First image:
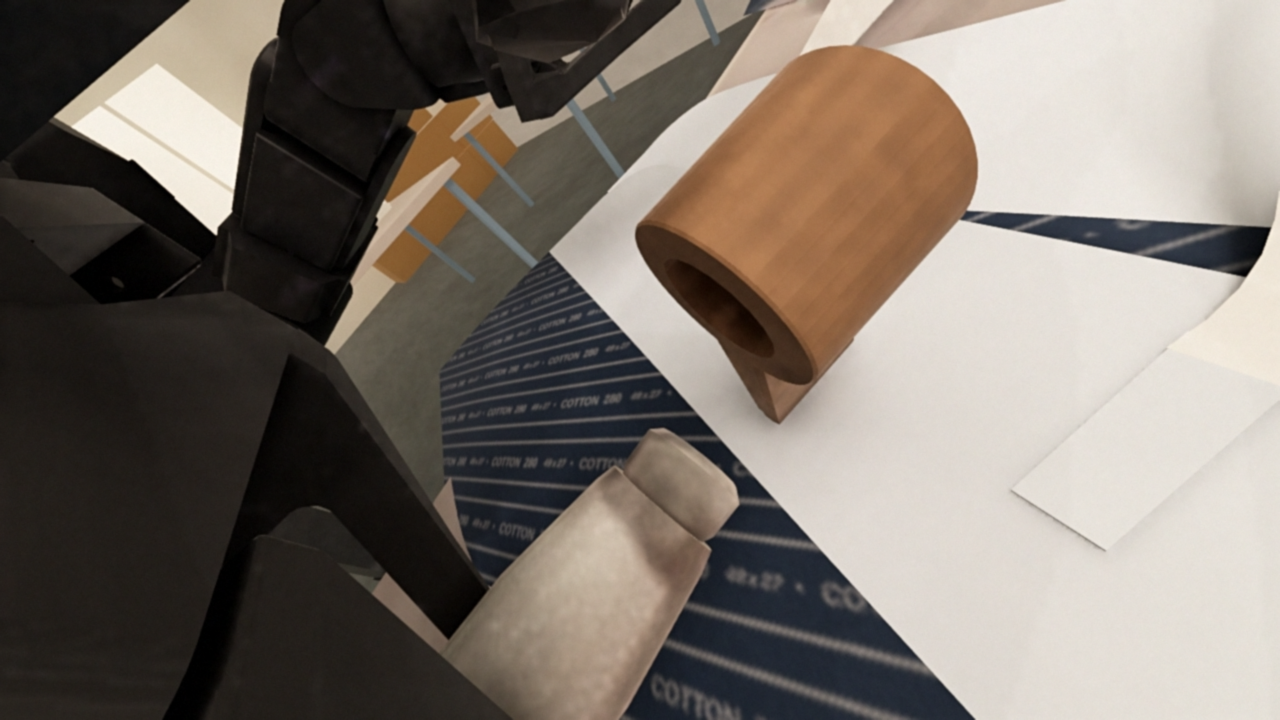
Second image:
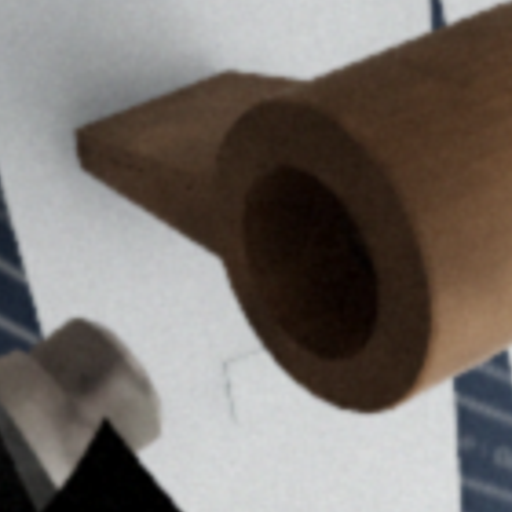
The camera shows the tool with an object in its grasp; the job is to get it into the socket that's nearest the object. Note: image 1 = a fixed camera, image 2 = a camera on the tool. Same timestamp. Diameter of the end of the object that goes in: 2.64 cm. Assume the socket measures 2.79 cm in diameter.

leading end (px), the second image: (124, 372)

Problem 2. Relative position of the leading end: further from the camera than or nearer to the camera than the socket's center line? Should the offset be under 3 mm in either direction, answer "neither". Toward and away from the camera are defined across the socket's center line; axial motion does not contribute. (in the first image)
further

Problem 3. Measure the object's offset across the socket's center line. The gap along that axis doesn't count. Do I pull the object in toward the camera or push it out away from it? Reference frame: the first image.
Pull it in toward the camera, 6.0 mm.

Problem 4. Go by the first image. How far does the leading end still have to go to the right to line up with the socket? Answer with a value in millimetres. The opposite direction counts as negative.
-16.8
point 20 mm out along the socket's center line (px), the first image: (648, 384)
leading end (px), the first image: (697, 457)
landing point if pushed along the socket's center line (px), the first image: (776, 370)
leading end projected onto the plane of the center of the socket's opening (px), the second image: (254, 310)

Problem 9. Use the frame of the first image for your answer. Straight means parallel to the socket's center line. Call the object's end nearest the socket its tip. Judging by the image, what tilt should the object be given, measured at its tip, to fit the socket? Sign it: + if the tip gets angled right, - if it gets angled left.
4°

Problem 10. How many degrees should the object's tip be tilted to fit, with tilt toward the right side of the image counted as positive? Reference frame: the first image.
4°
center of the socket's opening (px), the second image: (302, 266)
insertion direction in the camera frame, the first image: [0.68, -0.74, 0.03]

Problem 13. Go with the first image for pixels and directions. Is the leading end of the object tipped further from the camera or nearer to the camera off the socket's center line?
further

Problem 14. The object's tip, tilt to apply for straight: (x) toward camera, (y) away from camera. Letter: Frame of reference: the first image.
x
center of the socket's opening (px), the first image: (716, 310)
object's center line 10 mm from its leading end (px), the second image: (72, 409)
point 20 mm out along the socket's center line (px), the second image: (177, 325)

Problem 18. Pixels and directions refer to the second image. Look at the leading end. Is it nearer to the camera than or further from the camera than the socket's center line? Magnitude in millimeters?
further, 17.6 mm

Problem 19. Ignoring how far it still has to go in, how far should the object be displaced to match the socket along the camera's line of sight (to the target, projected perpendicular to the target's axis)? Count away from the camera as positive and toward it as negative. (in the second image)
-17.6 mm

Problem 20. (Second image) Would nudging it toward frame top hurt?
No

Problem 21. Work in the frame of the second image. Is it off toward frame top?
No
